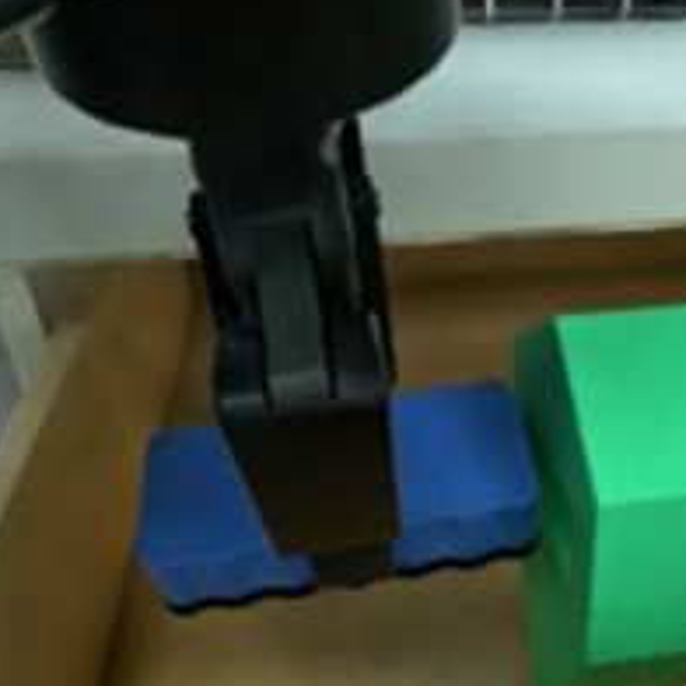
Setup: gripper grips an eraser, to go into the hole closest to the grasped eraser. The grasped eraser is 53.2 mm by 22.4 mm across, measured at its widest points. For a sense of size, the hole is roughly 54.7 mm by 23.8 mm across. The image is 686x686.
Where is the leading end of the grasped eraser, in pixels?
[526, 462]
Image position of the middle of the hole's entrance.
[546, 489]
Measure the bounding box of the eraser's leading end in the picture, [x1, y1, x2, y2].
[510, 382, 544, 545]
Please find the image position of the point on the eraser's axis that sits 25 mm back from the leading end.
[441, 476]
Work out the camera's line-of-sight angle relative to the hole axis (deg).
78
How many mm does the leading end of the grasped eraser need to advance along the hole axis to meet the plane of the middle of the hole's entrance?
3.4 mm
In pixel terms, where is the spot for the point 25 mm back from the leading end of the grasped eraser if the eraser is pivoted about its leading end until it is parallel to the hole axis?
[441, 472]
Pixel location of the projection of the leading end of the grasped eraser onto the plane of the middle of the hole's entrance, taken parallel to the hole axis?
[538, 461]
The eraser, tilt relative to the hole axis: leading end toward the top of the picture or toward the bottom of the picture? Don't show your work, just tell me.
Up
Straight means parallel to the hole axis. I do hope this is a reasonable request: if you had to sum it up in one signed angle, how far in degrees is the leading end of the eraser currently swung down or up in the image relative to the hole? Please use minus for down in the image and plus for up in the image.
+3°
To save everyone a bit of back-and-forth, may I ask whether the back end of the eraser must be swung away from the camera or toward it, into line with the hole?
Toward
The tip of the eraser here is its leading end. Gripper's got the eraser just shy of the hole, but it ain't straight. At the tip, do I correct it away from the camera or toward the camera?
Away
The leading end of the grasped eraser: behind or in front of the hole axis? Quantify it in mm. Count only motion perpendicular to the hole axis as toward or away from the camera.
Unclear from this view: somewhere between 2.0 mm behind and 21.0 mm behind. A closer look or another angle would help.
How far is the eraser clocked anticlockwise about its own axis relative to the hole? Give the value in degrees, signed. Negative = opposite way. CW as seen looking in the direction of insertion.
-12
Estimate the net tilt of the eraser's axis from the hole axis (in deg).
4
